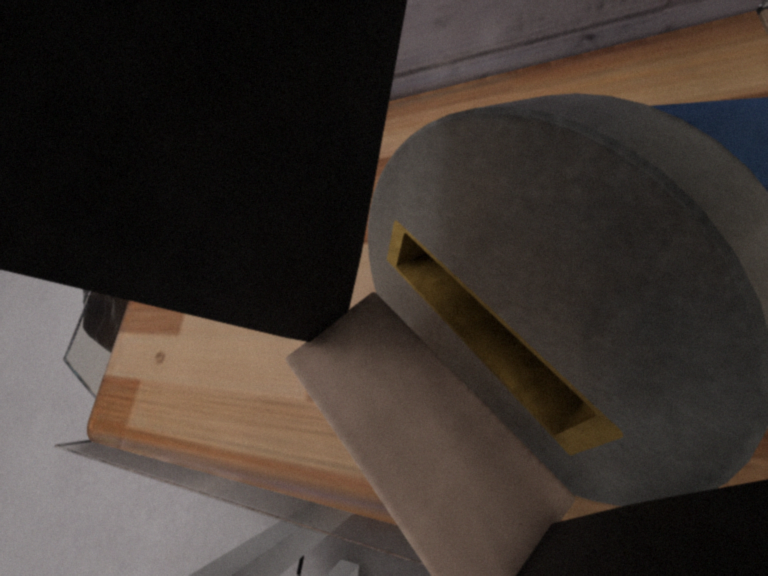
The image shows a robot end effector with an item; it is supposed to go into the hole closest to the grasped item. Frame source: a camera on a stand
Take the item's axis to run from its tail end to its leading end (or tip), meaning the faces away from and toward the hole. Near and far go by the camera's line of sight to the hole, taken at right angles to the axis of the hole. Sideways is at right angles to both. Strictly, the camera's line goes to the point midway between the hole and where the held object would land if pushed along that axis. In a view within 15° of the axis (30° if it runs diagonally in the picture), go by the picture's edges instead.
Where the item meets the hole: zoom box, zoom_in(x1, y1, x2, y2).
zoom_in(298, 106, 768, 576)
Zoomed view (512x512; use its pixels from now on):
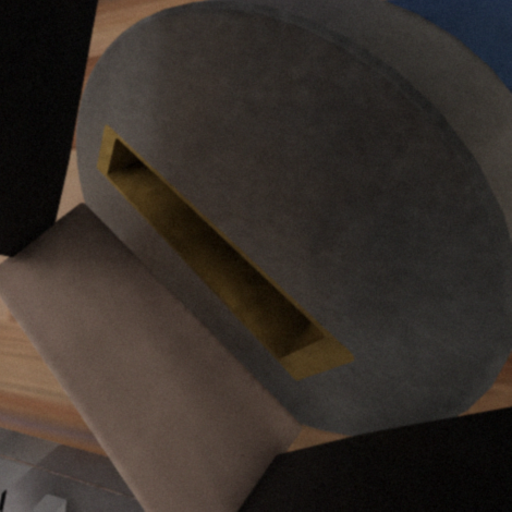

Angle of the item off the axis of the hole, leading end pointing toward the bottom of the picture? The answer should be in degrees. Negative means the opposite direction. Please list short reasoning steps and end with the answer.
Leading end at [169, 300]
20 mm back along its center line: [101, 366]
If it were straight, that would be at [98, 355]
The difference has a component of 12.3 px toward the bottom of the picture
At about 5.43 px/mm, that's 12.3 / 5.43 = 2.3 mm
Its tail end leans asin(2.3 / 20) = 7° that way, so its leading end points toward the top of the picture
So: -7

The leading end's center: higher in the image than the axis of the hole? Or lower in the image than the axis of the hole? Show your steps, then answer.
Leading end at [169, 300], hole at [189, 236]
Gap along the axis ≈ 11.7 mm
Pushed straight in, it lands at [203, 274]
Its miss has a component of 39.0 px toward the bottom of the picture
Scale that way ≈ 4.45 px/mm
Offset = 39.0 / 4.45 = 8.8 mm
So: Lower

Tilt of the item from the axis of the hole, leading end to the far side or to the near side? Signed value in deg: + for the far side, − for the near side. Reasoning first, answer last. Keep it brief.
If it were straight, the item would be seen about 61° from end-on
It's seen about 74° from end-on
Its tail end leans 74 - 61 = 13° to the far side, so its leading end points to the near side
So: -13

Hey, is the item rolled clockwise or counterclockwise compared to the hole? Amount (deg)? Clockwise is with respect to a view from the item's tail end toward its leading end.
0°

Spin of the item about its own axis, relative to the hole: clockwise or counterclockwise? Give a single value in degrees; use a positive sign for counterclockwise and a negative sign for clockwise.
0

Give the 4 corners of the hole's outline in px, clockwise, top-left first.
[116, 136], [327, 337], [279, 358], [106, 175]

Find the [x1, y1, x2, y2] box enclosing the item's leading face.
[82, 199, 307, 427]

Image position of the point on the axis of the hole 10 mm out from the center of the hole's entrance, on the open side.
[159, 256]

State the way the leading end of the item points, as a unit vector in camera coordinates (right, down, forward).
[0.76, -0.58, 0.29]

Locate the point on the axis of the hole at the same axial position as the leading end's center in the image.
[153, 260]
